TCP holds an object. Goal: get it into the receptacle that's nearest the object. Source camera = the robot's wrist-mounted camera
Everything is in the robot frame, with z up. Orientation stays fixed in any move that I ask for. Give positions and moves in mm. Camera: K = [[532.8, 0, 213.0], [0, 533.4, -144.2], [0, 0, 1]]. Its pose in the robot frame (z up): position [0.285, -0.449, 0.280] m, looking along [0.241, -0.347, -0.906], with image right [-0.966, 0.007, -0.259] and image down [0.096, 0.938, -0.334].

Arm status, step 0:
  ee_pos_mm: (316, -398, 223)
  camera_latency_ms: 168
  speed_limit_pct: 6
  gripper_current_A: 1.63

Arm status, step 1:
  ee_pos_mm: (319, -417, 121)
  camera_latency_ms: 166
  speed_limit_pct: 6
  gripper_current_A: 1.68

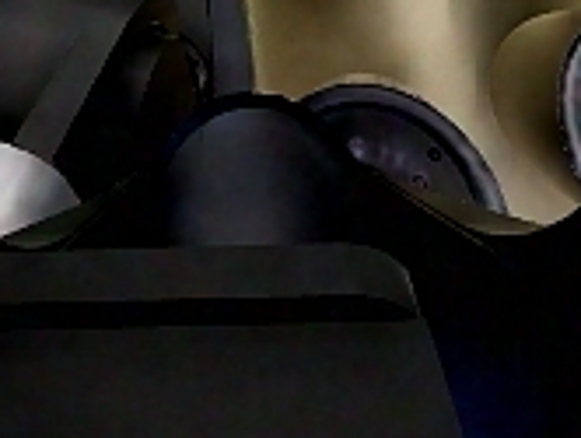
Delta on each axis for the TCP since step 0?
(3, -19, -102)
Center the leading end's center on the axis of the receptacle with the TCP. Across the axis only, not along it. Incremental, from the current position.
(-31, 5, 0)
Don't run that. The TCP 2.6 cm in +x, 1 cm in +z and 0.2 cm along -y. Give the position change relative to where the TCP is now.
(26, -2, 10)
